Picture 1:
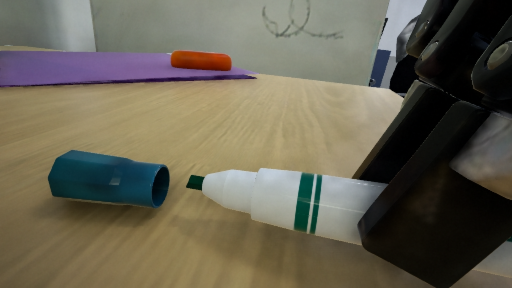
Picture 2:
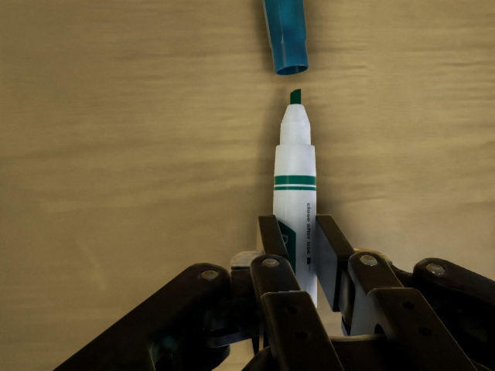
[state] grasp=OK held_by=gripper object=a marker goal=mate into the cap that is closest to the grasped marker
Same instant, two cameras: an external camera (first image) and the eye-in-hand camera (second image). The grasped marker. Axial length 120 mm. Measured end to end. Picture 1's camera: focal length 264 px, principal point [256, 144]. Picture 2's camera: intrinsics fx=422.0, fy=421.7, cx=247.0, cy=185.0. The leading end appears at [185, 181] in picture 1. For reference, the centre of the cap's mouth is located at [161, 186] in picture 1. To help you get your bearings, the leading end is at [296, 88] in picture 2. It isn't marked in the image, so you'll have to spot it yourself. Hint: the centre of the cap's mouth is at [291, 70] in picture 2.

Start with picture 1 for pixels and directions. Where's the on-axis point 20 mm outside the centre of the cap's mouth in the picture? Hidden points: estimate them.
[219, 193]
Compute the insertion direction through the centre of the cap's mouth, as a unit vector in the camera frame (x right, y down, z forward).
[-0.99, -0.11, 0.07]
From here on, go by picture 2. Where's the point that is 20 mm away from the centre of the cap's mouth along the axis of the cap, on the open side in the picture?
[298, 117]
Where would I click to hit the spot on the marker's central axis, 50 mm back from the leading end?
[295, 209]
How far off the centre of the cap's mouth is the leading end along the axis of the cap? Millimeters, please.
8.4 mm
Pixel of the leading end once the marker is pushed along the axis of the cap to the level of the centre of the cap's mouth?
[293, 68]
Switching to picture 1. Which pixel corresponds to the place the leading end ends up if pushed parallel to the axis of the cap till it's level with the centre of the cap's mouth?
[161, 178]
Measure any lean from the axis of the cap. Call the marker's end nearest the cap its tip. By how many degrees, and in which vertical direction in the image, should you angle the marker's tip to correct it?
3° down
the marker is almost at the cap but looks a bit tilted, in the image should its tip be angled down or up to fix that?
its tip should be angled down.
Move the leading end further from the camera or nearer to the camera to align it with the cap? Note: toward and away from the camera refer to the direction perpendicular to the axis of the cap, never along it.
further
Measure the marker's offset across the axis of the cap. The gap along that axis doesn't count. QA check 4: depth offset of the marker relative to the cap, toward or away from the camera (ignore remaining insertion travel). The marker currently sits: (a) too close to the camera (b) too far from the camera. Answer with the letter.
a
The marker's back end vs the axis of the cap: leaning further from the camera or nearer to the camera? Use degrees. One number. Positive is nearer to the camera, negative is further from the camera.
+9
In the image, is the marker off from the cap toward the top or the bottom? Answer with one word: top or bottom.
top
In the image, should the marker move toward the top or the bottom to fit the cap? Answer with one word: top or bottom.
bottom
